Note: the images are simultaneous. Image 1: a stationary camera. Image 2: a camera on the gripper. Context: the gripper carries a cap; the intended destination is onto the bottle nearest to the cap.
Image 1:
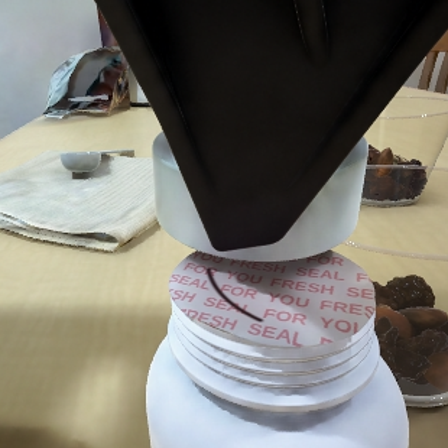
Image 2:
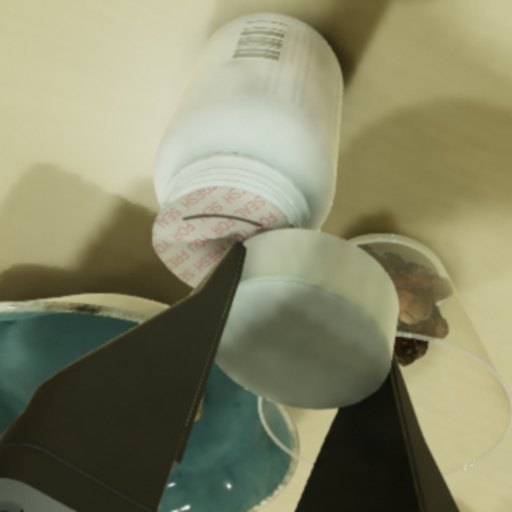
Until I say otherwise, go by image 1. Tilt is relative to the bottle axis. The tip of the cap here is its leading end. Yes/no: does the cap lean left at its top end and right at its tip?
no
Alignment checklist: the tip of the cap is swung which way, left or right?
left
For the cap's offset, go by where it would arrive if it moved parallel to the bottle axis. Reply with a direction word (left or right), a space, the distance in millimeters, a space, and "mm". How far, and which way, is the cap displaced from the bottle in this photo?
left 4 mm
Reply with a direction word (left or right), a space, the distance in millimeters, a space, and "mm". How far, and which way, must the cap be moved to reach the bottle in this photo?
right 4 mm
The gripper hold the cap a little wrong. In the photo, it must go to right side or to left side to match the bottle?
Right side
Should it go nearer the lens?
Yes
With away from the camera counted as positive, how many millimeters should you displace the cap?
-22 mm
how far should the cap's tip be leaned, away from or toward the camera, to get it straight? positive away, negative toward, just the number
-6°
